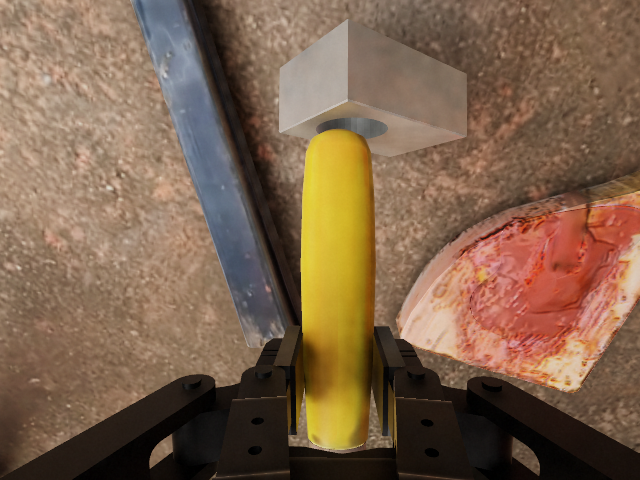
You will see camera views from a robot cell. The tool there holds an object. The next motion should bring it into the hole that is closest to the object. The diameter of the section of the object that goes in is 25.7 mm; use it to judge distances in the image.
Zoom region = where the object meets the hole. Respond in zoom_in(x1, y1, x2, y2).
zoom_in(180, 60, 520, 400)
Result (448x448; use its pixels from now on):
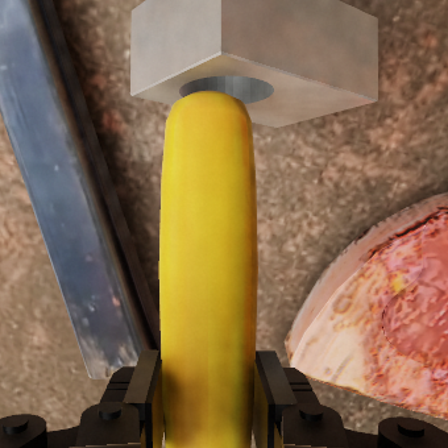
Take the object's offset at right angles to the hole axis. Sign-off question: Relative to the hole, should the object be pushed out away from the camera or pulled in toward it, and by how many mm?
Out away from the camera, 5 mm
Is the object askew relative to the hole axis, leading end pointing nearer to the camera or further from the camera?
Further
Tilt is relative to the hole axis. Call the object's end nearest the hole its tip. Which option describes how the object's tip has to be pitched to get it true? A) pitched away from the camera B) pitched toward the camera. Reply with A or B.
B
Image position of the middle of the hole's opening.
[226, 92]
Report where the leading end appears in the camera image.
[208, 98]
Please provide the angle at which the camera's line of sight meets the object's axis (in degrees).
69 degrees
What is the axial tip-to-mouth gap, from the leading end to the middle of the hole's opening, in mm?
4 mm
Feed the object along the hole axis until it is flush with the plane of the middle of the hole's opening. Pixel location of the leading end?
[208, 86]
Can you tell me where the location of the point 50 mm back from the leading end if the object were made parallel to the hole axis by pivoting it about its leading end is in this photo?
[207, 269]
